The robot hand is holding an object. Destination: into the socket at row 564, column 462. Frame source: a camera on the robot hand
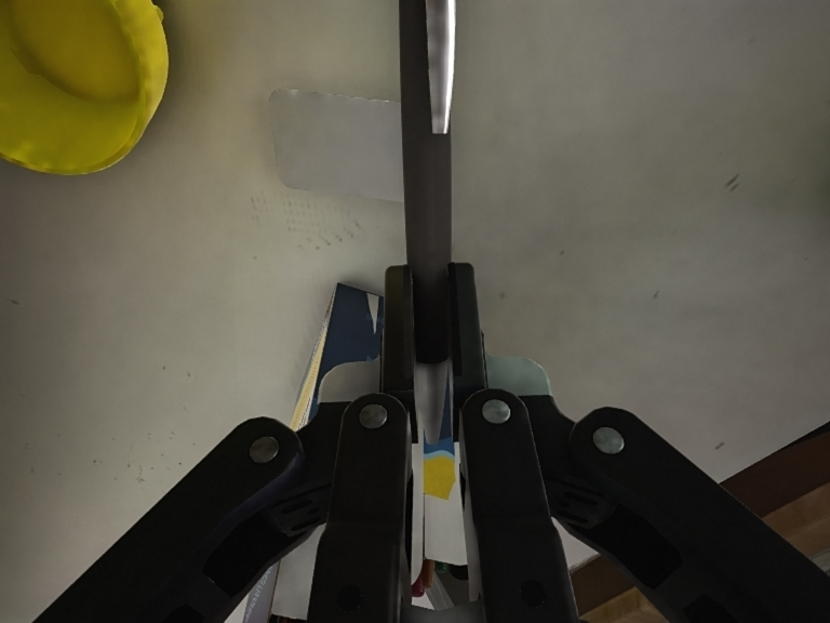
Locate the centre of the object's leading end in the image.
(432, 442)
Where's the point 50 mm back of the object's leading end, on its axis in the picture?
(427, 258)
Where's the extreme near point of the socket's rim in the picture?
(462, 580)
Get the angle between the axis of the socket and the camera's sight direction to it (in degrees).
23°
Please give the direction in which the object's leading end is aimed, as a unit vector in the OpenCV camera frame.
[0.03, 0.95, 0.30]
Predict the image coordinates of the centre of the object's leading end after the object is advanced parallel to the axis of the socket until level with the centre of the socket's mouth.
(431, 589)
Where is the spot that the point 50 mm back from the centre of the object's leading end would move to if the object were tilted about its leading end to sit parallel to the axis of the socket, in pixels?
(434, 298)
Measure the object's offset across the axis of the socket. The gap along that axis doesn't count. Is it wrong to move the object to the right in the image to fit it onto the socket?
No
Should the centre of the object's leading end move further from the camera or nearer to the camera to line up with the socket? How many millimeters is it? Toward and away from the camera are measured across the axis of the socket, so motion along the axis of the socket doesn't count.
further, 11 mm
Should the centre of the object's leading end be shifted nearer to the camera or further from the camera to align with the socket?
further
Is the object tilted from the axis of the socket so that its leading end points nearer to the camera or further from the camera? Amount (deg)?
nearer, 23°
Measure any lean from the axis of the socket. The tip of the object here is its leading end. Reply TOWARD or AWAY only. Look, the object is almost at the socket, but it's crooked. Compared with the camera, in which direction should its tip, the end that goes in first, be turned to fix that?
AWAY
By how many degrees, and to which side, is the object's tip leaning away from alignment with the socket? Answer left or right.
4 degrees, right
